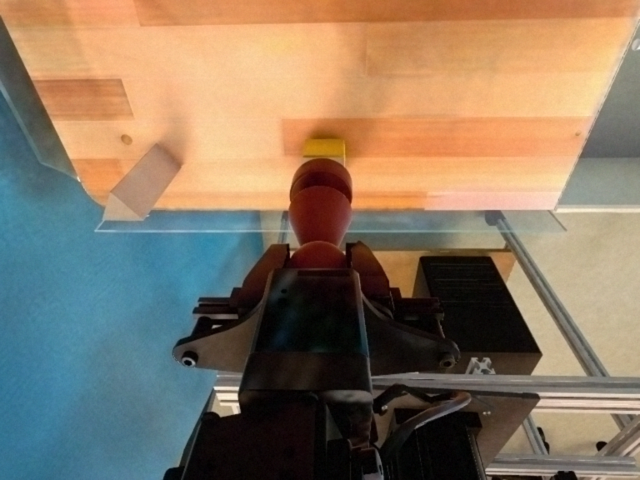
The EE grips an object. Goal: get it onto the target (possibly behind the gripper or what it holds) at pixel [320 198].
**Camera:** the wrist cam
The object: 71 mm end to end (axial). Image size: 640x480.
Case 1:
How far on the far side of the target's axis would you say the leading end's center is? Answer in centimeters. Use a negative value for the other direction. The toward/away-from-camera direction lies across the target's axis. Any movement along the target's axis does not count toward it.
0.02

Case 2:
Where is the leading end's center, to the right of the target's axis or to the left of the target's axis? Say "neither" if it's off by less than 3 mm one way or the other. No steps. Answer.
neither

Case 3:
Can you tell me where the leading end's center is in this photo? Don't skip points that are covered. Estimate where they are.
(320, 213)

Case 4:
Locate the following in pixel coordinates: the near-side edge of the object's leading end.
(321, 185)

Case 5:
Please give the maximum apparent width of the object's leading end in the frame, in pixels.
64 px

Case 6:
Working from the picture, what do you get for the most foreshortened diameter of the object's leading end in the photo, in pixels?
54 px

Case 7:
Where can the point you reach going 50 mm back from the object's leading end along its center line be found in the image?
(318, 267)

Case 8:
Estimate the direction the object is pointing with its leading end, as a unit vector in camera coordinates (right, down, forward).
[0.02, -0.59, 0.81]

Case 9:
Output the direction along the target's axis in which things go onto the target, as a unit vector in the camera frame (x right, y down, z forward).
[0.03, -0.61, 0.79]

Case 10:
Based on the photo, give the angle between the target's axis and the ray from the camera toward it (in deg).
31.4°

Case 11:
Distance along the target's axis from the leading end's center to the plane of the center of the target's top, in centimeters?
1.70 cm

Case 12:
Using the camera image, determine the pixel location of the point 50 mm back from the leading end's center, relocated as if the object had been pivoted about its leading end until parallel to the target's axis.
(317, 269)

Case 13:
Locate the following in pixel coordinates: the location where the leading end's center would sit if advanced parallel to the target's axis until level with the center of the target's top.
(321, 198)
